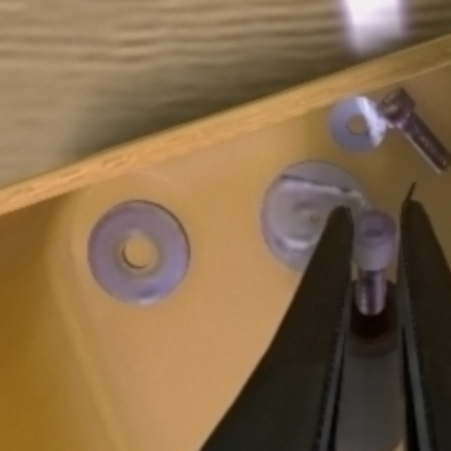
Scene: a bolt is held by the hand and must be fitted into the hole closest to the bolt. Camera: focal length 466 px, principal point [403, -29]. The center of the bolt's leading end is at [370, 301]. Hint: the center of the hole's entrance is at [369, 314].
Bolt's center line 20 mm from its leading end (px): [373, 235]
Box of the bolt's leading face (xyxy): [356, 287, 384, 316]
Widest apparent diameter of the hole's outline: 50 px
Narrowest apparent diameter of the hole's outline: 47 px
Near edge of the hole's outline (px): [368, 339]
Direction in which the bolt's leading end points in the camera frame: [-0.05, 0.93, 0.36]
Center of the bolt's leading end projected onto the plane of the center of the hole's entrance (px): [370, 314]
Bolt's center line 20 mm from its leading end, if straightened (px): [373, 225]
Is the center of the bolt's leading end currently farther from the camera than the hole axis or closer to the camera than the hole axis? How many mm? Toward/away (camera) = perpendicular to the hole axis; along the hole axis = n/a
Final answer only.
0.0 mm
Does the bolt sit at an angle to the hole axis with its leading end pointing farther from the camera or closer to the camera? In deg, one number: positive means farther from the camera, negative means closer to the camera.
+8
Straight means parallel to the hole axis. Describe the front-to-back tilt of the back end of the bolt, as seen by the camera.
Leaning toward the camera
